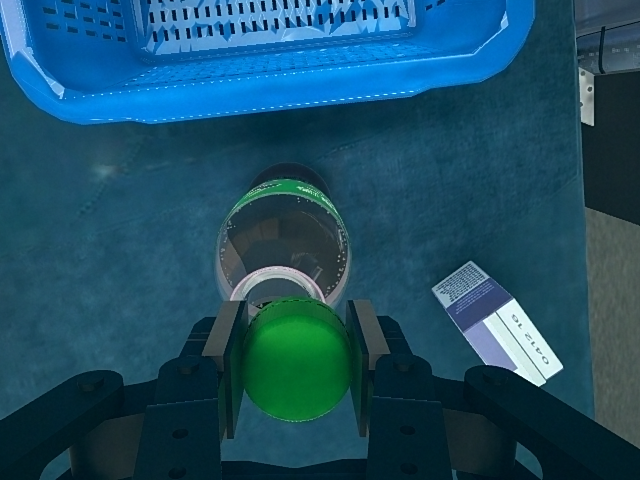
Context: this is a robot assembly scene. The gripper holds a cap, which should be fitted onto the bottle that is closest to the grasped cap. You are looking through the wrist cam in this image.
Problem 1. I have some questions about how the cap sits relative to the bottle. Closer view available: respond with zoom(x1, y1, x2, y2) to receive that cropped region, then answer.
zoom(180, 220, 390, 430)
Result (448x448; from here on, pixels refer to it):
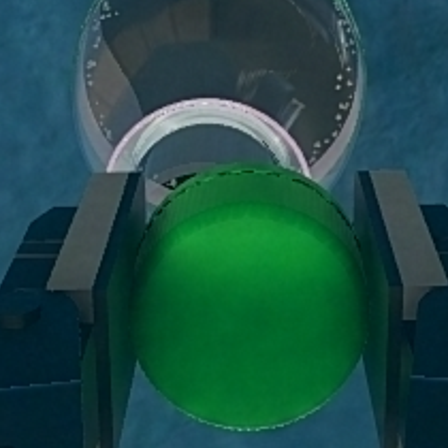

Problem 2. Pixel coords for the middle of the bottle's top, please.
(203, 244)

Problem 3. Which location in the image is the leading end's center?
(249, 270)

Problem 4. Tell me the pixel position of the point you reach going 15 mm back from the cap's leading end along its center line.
(249, 317)

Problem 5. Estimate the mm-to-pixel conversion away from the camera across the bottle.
6.5

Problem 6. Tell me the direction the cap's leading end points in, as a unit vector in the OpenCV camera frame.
[-0.05, -0.19, 0.98]

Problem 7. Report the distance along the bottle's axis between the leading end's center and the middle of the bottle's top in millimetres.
9 mm

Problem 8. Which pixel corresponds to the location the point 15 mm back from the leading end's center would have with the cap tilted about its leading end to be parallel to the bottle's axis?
(248, 324)

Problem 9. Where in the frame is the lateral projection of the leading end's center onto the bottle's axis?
(200, 270)

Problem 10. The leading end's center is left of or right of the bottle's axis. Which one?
right

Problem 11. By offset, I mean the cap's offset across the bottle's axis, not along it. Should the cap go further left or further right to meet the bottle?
left

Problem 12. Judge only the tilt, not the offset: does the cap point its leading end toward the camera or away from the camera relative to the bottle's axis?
away
